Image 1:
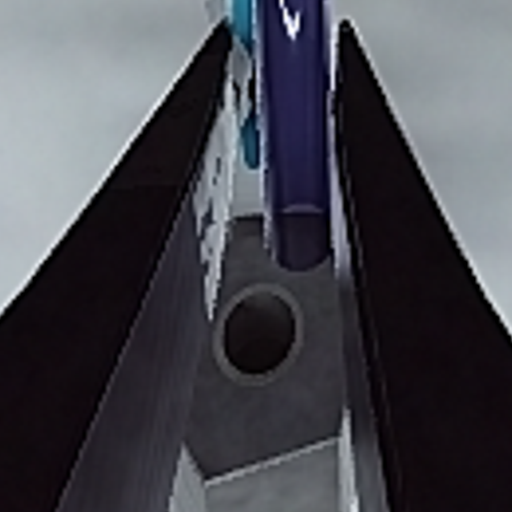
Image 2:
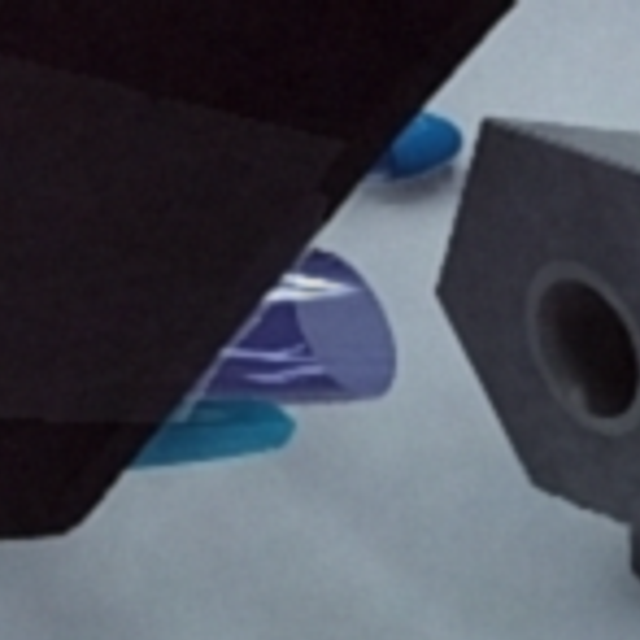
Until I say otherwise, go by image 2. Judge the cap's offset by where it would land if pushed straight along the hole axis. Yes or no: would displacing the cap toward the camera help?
Yes

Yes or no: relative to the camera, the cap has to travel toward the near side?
Yes

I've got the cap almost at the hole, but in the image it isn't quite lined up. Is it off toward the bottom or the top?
top

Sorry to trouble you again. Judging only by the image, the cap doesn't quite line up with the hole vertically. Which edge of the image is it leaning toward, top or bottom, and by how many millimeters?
Top, 3.6 mm
